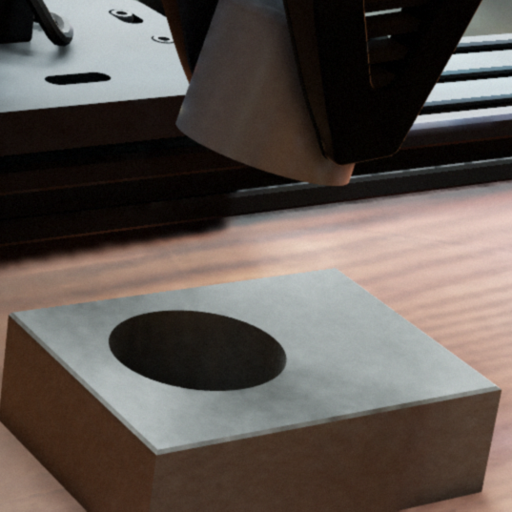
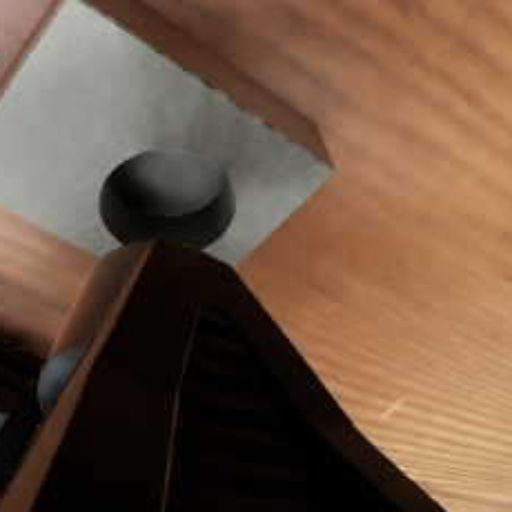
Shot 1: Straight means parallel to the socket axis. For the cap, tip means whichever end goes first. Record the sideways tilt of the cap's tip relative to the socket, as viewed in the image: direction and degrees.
Left, 11°
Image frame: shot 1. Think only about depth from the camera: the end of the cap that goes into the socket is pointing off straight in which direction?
Toward the camera
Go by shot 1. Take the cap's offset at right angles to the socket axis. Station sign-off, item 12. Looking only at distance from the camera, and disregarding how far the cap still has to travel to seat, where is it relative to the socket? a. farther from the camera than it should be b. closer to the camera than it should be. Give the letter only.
b
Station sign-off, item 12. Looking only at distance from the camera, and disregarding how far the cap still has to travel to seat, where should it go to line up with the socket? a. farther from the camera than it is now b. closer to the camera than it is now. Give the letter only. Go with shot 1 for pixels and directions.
a
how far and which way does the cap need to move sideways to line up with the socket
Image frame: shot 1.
7 mm left
